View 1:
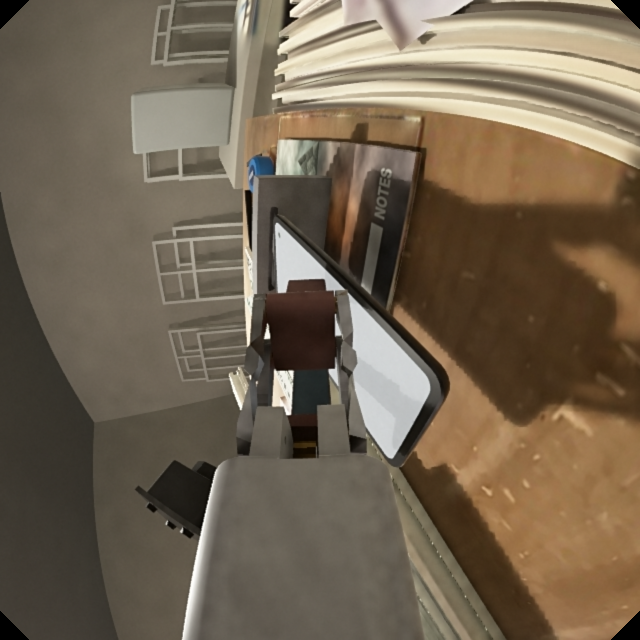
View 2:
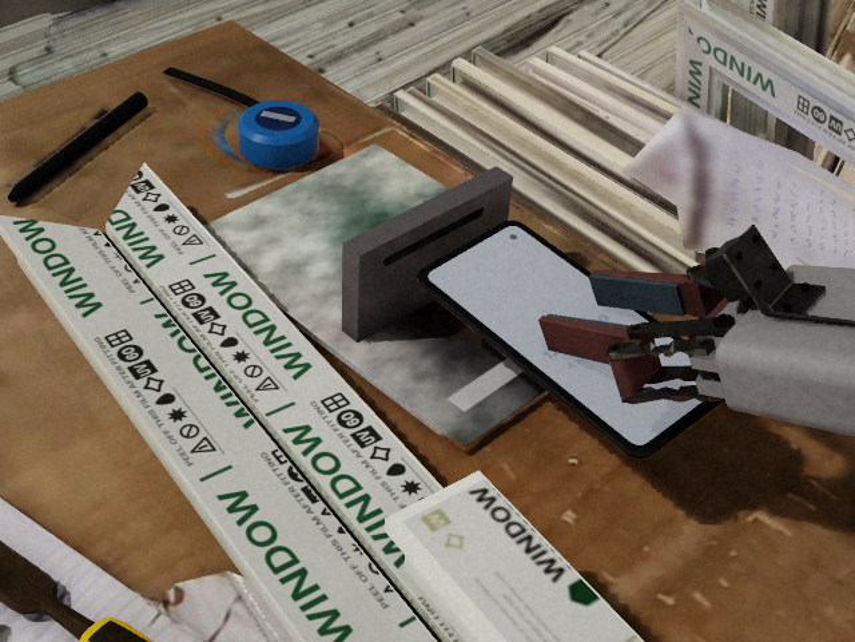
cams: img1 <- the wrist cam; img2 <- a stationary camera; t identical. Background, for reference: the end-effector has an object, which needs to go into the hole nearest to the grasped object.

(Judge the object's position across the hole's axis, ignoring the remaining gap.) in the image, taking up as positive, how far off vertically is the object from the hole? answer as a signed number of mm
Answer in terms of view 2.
+3.9 mm

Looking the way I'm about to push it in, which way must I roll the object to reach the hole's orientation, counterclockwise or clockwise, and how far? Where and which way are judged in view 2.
Clockwise, 5°.

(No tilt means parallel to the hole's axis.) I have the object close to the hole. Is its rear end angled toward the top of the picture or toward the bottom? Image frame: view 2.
Bottom

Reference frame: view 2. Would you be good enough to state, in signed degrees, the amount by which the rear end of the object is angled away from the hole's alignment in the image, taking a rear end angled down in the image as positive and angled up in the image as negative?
+3°
